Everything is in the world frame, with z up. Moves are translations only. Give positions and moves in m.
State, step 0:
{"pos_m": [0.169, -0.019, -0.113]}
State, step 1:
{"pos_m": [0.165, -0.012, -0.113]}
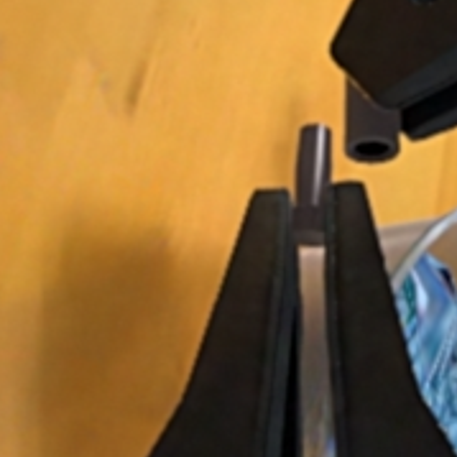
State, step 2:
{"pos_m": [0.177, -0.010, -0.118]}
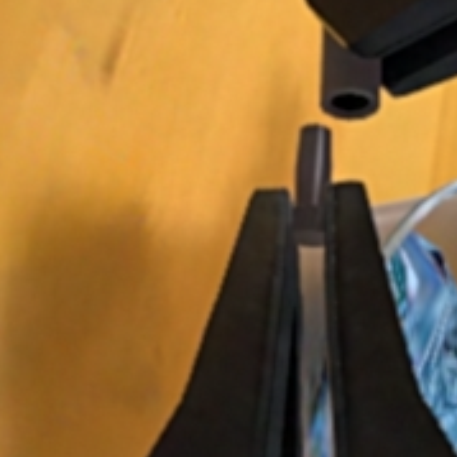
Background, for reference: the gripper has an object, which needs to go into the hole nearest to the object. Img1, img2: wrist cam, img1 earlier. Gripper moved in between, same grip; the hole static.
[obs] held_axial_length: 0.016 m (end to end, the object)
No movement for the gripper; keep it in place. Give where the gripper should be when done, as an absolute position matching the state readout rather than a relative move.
[0.177, -0.010, -0.118]
